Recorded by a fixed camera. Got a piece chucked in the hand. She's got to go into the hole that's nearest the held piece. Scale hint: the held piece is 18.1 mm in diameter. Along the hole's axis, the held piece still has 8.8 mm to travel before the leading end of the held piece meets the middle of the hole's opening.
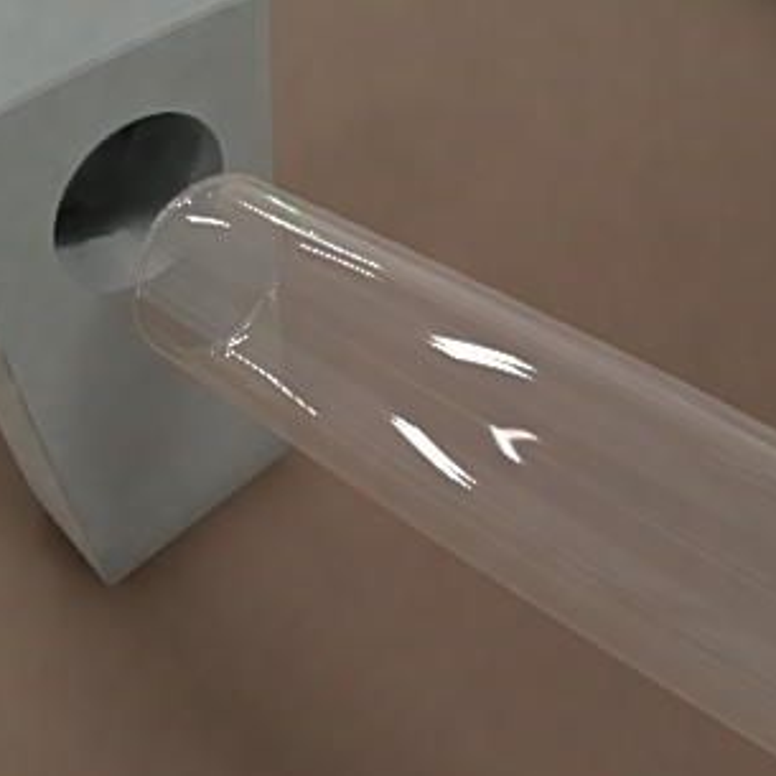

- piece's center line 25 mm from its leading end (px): (416, 384)
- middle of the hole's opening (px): (141, 205)
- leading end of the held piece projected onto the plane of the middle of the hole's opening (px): (157, 219)

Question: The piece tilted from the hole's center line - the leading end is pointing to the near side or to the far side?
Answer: far side

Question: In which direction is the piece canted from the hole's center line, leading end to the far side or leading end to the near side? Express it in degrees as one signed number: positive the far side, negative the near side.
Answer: 9
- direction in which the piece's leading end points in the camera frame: [-0.78, -0.44, 0.45]

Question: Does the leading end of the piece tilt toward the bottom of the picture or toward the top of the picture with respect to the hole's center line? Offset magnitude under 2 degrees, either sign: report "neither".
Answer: down

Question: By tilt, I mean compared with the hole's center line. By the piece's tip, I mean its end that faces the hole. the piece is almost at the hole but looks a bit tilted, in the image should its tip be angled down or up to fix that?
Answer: its tip should be angled up.

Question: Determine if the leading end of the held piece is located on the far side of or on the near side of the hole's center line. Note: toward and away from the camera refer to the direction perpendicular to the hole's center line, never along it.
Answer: far side

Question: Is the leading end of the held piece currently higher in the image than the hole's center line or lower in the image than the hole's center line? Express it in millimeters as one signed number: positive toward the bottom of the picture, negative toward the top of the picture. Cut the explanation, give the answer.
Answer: 0.0
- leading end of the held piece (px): (211, 267)
